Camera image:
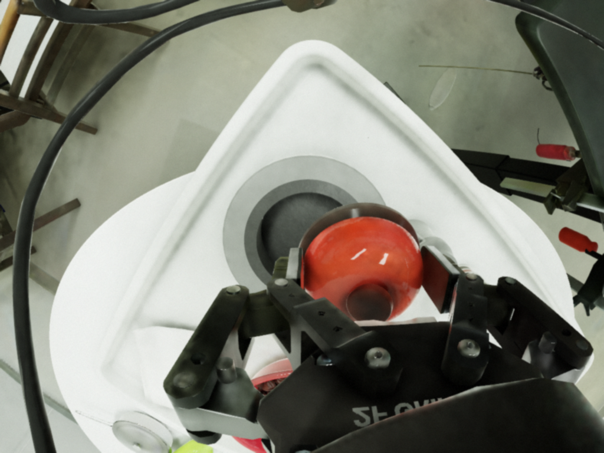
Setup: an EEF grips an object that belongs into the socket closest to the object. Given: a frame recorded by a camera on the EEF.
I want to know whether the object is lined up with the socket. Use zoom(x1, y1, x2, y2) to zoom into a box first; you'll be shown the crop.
zoom(240, 90, 580, 430)
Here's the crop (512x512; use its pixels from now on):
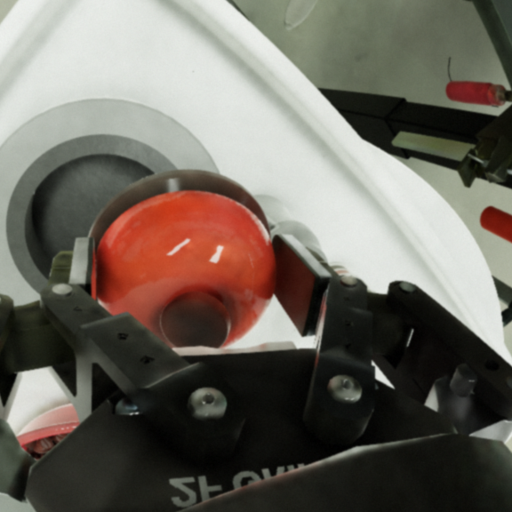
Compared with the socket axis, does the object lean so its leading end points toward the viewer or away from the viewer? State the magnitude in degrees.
toward, 14°
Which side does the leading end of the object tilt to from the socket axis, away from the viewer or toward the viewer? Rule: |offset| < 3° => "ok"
toward
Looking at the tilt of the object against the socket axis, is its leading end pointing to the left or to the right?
right
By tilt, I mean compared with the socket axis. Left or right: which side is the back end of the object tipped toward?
Left
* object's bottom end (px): [179, 252]
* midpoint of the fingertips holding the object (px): [182, 254]
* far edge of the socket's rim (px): [121, 297]
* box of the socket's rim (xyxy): [24, 154, 179, 300]
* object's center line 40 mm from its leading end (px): [195, 326]
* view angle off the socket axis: 19°
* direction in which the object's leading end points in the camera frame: [0.02, -0.52, 0.86]
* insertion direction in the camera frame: [0.00, -0.28, 0.96]
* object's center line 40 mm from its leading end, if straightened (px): [202, 300]
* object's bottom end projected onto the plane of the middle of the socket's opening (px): [162, 218]
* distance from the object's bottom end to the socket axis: 29.7 mm
